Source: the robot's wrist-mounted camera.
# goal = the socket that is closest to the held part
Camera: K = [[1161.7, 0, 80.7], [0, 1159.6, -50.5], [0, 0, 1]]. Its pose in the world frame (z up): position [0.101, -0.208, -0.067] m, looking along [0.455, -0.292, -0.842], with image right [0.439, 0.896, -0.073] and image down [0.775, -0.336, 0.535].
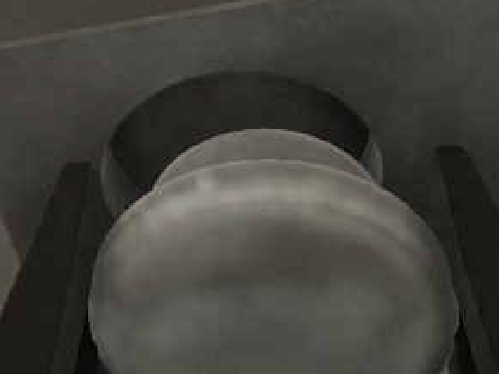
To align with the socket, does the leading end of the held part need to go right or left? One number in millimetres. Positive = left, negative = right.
2.8
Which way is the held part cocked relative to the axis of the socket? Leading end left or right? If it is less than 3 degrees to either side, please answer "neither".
neither
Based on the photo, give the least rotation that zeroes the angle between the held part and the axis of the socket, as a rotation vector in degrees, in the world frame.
[0, 4, 0]
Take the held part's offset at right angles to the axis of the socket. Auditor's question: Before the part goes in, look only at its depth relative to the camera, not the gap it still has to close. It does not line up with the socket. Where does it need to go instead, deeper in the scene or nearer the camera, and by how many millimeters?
Deeper in the scene, 1.5 mm
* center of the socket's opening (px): [239, 180]
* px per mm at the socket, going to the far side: 5.5
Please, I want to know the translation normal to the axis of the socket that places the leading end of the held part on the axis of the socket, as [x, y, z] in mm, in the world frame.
[0.6, -3.1, 0.0]
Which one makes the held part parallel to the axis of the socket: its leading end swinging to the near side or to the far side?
near side
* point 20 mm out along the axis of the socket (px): [246, 297]
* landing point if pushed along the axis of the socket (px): [260, 171]
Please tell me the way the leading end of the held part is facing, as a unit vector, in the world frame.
[0.07, -0.01, -1.00]
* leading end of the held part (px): [264, 224]
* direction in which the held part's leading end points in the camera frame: [0.10, -0.48, 0.87]
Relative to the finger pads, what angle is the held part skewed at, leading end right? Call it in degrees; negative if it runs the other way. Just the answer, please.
-0.8
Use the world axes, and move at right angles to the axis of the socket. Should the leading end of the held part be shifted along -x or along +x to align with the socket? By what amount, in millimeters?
+x, 0.6 mm
